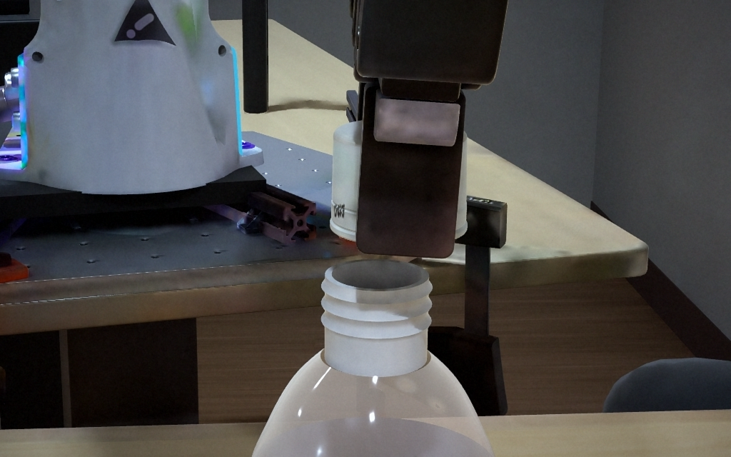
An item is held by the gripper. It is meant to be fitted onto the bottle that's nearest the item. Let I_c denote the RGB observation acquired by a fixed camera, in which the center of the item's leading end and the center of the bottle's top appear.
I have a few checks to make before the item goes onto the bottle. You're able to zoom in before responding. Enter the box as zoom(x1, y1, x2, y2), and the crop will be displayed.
zoom(260, 70, 540, 350)
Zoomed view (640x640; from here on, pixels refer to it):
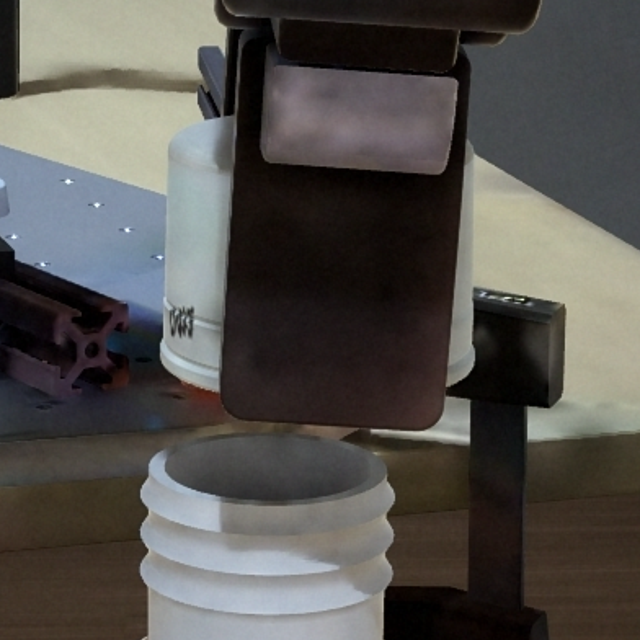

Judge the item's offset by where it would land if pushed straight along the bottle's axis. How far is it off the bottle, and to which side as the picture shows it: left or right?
5 mm to the right

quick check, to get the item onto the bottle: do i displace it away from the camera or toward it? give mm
away from the camera, 4 mm

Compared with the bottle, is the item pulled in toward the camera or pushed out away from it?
Pulled in

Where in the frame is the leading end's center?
(317, 361)

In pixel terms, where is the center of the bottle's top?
(268, 467)

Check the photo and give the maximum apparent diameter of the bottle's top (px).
239

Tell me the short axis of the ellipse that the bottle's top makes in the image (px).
74

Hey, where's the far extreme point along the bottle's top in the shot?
(269, 431)

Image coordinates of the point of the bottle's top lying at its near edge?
(266, 506)

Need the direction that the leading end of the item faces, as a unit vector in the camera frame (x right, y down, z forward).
[-0.01, 0.96, 0.27]

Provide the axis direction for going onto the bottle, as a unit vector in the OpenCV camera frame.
[-0.01, 0.96, 0.28]

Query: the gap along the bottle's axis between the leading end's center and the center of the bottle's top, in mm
13

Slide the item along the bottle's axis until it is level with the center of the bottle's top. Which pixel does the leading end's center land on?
(314, 480)
